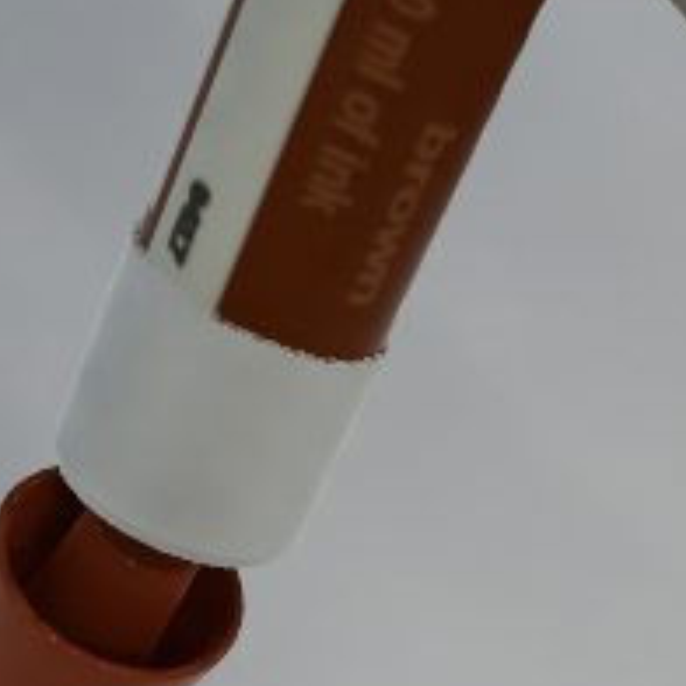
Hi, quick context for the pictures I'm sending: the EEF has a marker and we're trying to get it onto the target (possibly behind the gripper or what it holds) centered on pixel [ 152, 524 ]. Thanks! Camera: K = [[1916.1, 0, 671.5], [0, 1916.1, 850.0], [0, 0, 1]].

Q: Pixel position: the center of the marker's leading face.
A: [175, 495]
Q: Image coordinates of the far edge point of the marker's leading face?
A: [211, 450]
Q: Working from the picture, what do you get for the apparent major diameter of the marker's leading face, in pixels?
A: 266 px
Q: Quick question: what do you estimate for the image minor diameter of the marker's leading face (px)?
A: 117 px
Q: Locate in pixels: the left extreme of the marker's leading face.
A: [54, 435]
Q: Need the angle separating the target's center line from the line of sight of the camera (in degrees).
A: 43.6°
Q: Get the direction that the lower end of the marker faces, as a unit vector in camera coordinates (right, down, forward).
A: [-0.48, 0.73, 0.50]
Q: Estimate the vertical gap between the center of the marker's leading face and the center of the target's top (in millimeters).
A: 3.8 mm
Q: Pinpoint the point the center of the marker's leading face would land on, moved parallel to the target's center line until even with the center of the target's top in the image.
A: [155, 526]
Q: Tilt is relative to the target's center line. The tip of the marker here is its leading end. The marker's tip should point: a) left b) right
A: a
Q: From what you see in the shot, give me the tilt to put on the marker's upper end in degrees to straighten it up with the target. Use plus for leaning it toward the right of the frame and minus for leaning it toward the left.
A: 8.6°
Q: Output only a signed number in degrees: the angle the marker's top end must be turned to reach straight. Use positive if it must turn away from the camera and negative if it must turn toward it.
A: -17.5
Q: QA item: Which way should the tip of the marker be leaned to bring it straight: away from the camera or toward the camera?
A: The tip should be leaned 17.5° away from the camera.
